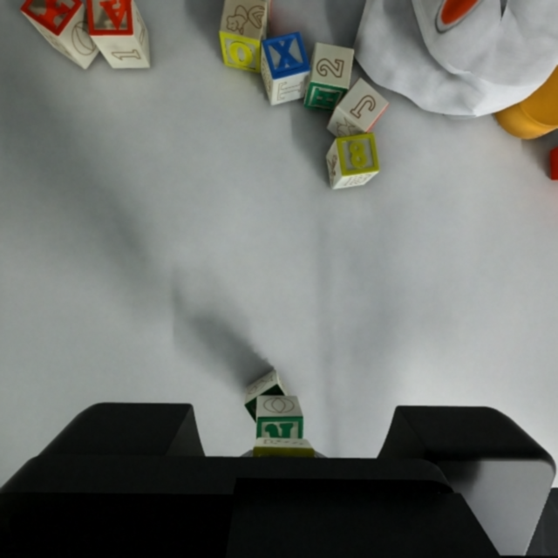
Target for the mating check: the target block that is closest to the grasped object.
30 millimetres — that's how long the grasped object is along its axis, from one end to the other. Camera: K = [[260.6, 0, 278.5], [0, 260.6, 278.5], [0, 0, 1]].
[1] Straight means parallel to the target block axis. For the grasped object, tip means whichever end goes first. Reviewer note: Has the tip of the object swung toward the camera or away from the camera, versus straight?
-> The tip has swung 25° away from the camera.

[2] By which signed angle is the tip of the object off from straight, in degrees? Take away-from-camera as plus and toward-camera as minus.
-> +25°

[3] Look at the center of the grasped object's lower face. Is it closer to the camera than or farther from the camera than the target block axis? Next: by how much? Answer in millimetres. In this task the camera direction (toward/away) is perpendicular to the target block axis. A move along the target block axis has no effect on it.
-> farther, 4.1 mm

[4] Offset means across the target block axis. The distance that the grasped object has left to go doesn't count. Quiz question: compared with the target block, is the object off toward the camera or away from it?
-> Away from it

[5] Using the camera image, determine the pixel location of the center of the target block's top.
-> (279, 440)

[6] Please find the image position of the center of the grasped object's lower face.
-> (281, 468)

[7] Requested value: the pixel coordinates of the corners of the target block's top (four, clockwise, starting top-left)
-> (256, 416), (304, 416), (302, 462), (255, 464)

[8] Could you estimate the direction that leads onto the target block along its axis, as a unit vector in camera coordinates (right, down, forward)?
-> [-0.07, -0.02, 1.00]

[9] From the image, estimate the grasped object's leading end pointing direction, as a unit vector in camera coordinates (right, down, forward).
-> [-0.01, 0.40, 0.91]

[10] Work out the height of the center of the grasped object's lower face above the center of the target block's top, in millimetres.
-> 18.7 mm

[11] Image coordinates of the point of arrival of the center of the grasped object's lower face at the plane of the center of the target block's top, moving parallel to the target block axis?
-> (279, 446)

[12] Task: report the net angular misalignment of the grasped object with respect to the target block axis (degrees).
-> 25 deg
